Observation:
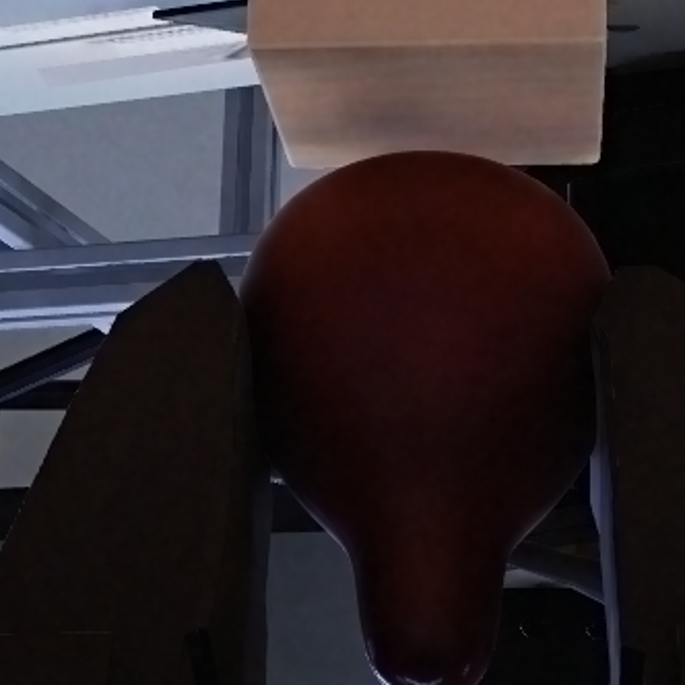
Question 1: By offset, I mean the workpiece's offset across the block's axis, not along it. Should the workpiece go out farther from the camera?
No

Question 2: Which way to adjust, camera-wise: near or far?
Near.

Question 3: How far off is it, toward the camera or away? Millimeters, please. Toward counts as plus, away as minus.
-3.4 mm

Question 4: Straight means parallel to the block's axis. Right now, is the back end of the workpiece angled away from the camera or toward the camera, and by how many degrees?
Toward the camera, 21 degrees

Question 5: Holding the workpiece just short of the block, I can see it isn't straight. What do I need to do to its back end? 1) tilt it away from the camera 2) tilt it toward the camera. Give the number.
1

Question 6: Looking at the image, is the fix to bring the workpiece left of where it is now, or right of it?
The fix is to bring it right.

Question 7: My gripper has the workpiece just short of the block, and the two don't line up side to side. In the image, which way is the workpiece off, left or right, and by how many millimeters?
Left, 0.7 mm

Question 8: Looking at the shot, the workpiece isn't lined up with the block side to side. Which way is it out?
Left
